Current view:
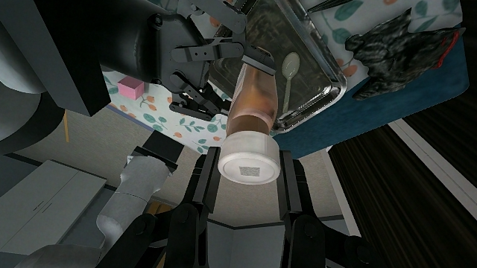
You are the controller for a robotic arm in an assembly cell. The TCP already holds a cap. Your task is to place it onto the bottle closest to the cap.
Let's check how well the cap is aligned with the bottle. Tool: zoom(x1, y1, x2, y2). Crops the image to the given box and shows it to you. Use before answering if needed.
zoom(210, 80, 320, 190)
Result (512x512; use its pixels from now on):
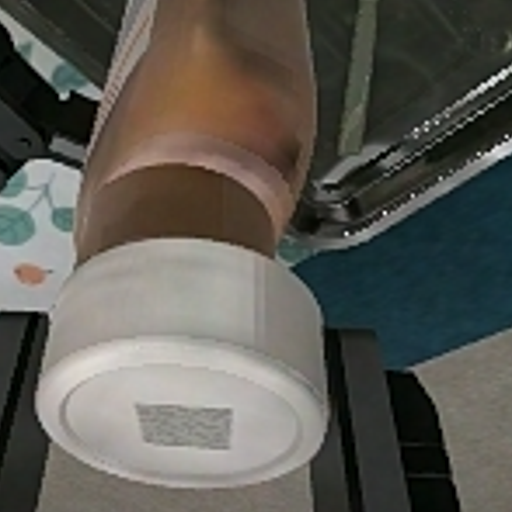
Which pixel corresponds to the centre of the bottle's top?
(171, 309)
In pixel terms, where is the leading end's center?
(185, 326)
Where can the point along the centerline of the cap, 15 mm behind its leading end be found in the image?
(180, 412)
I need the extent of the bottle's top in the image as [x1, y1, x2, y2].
[68, 235, 277, 369]
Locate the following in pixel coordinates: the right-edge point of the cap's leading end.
(319, 338)
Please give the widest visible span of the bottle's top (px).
211 px
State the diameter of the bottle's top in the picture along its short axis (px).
133 px
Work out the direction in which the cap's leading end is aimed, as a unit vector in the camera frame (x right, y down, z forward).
[0.11, -0.74, 0.67]
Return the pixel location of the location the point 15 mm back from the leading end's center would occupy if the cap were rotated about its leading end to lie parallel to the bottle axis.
(179, 410)
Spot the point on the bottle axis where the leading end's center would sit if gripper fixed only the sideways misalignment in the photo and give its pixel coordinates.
(167, 353)
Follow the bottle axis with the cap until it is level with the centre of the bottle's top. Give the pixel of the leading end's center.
(189, 282)
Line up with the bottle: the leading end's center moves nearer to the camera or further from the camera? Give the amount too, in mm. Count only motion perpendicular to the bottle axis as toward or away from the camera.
further, 7.6 mm
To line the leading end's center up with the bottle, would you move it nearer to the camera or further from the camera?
further
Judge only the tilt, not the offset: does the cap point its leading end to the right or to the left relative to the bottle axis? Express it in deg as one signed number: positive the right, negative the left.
-0.6
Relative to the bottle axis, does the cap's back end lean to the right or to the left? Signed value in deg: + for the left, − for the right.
-0.6
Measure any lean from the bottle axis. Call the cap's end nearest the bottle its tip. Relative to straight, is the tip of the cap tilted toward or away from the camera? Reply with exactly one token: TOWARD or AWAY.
TOWARD
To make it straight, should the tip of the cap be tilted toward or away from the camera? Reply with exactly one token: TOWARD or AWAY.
AWAY
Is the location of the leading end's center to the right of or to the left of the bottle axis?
right
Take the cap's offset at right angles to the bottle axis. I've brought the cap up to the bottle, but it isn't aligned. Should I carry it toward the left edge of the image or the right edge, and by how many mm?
The left edge, 2.6 mm
